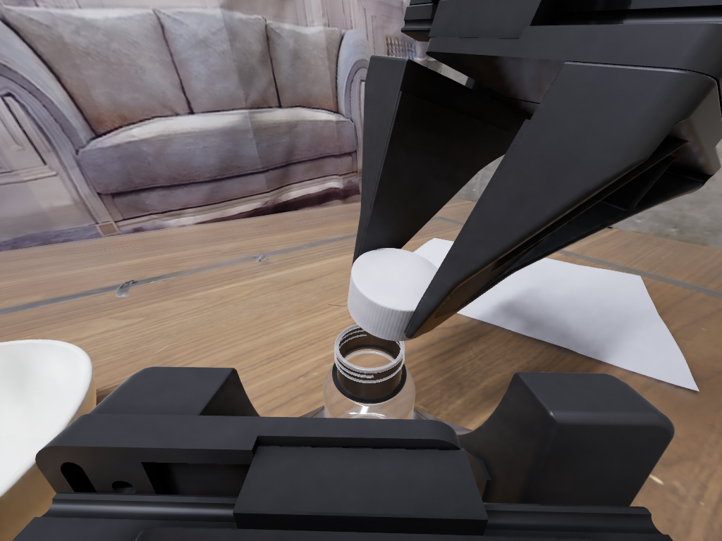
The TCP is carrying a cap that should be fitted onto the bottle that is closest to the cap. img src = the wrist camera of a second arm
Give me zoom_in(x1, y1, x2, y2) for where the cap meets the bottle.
zoom_in(270, 220, 460, 410)
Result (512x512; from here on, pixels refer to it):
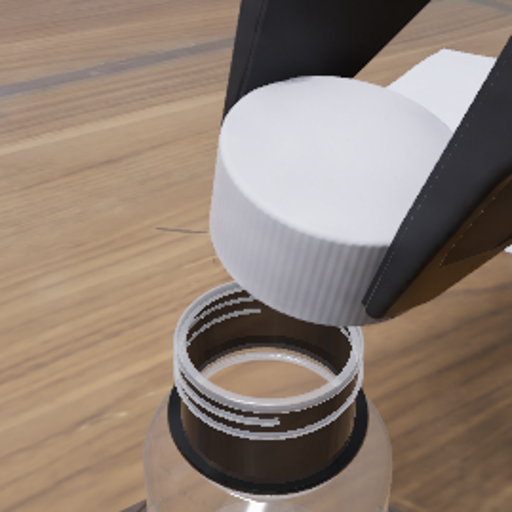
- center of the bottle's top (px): (268, 332)
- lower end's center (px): (324, 237)
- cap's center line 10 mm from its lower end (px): (336, 191)
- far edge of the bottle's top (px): (272, 273)
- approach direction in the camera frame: [0.01, 0.90, 0.44]
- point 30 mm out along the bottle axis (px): (269, 181)
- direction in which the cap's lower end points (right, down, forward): [-0.11, 0.77, 0.63]
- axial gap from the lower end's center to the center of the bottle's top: 20.4 mm
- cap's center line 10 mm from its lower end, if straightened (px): (327, 182)
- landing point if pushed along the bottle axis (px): (320, 336)

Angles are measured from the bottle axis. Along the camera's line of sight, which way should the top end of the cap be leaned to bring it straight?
Away from the camera

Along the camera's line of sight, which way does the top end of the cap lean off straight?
Toward the camera

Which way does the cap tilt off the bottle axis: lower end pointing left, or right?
left

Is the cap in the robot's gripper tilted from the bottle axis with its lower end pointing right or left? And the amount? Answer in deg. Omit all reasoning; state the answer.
8 degrees left

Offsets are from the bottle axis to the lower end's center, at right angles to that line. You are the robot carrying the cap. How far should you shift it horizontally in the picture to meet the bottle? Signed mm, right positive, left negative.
-8.9 mm

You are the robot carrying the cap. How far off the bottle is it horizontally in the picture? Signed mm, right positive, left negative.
+8.9 mm
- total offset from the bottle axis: 8.9 mm
